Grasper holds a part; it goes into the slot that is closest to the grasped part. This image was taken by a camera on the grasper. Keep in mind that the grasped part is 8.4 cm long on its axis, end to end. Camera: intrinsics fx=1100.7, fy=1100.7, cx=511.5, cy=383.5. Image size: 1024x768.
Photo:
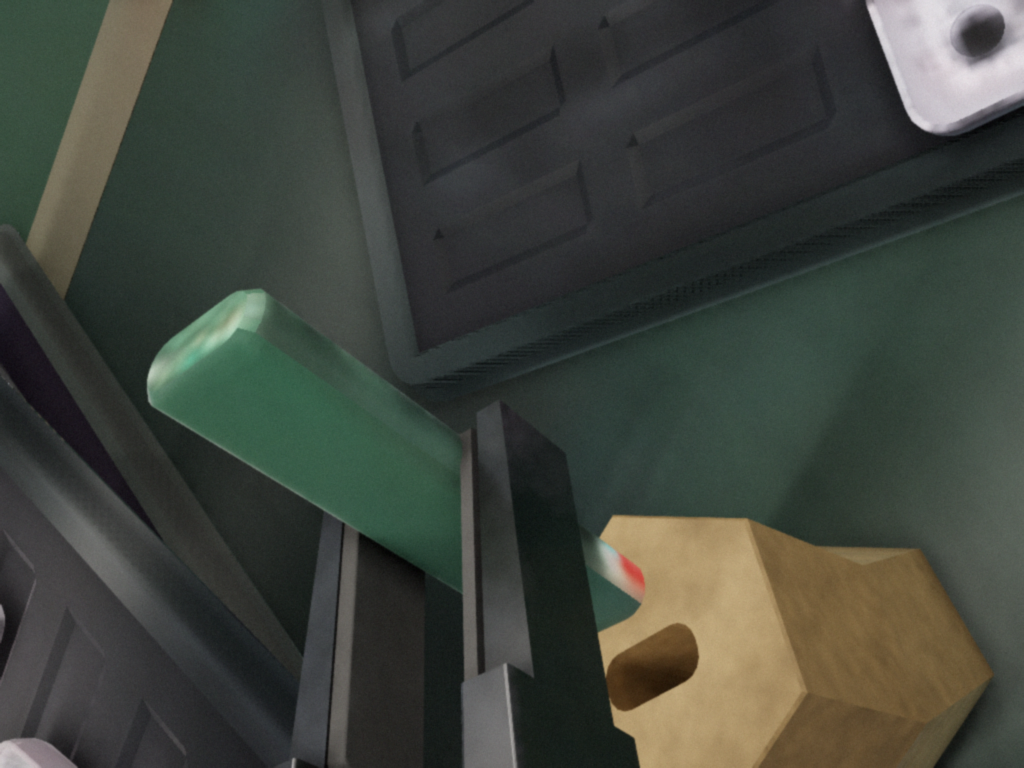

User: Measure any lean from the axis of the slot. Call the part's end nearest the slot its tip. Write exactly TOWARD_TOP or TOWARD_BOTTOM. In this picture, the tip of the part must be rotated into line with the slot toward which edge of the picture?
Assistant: TOWARD_TOP
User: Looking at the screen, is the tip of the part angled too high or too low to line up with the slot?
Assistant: Too low
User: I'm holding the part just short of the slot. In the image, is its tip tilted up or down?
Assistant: Down
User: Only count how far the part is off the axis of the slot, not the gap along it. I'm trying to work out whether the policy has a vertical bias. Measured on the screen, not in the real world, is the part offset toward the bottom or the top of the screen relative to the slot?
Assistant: Top
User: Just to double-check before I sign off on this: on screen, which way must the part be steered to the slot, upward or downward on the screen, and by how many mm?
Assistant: Downward, 7 mm
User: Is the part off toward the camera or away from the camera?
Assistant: toward the camera
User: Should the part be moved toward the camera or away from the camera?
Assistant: away from the camera
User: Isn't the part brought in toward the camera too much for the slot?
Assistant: Yes
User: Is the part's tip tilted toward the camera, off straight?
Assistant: No.
